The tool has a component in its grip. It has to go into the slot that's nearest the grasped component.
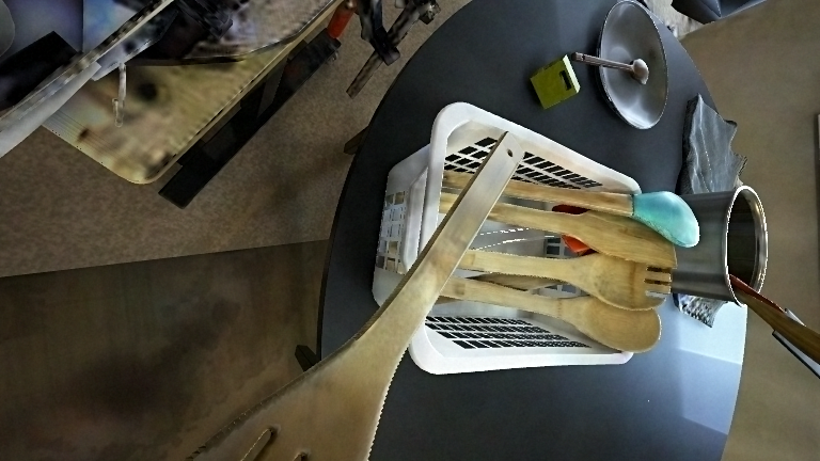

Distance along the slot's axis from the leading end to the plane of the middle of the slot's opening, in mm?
Can't tell exactly when looking along the axis: probably 213 to 262 mm. A look from the side would help.
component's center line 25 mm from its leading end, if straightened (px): (506, 156)
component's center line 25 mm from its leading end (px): (503, 158)
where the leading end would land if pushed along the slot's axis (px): (556, 77)

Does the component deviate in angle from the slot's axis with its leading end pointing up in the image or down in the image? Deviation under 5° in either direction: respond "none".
none

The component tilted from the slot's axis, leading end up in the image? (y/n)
yes

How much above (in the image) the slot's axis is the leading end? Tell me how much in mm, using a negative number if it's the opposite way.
2
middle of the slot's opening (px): (565, 80)

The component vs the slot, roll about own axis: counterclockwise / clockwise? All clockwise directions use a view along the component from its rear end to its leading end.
counterclockwise

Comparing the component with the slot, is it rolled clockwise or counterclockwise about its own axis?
counterclockwise
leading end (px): (514, 143)
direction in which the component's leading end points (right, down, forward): [0.50, -0.59, 0.63]

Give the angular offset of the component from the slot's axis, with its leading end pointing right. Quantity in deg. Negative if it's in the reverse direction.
3
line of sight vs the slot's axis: 13°
